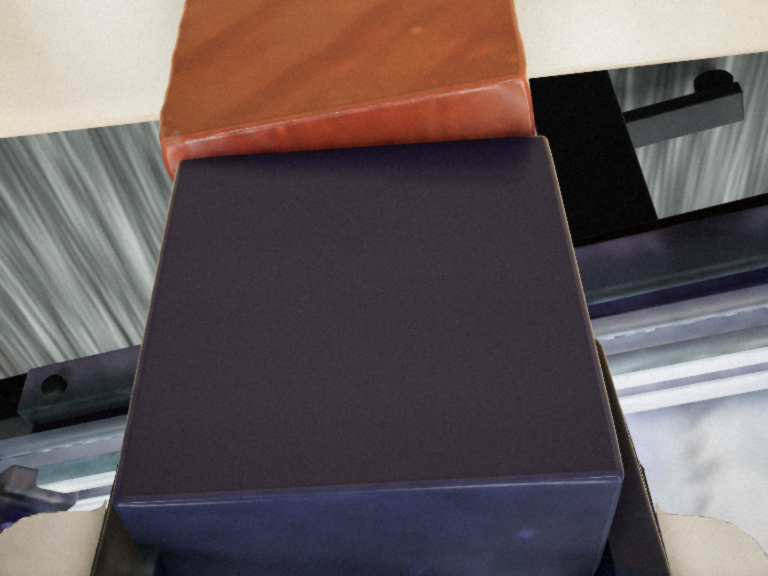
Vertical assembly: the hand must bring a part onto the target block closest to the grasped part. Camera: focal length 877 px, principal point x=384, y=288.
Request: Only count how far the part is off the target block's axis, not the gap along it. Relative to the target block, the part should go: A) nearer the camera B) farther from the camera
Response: A

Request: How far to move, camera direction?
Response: 5.1 mm toward the camera.

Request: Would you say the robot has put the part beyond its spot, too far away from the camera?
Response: Yes

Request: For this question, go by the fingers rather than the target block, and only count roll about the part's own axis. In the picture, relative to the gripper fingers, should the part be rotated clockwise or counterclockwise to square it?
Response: It should be rotated clockwise.

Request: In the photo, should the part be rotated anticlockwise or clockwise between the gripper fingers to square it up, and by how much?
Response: It should be rotated 7° clockwise between the fingers.

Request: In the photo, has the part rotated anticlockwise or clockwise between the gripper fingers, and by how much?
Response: It has rotated 7° anticlockwise between the fingers.

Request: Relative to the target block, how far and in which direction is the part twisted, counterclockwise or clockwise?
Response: It's twisted 9° clockwise.
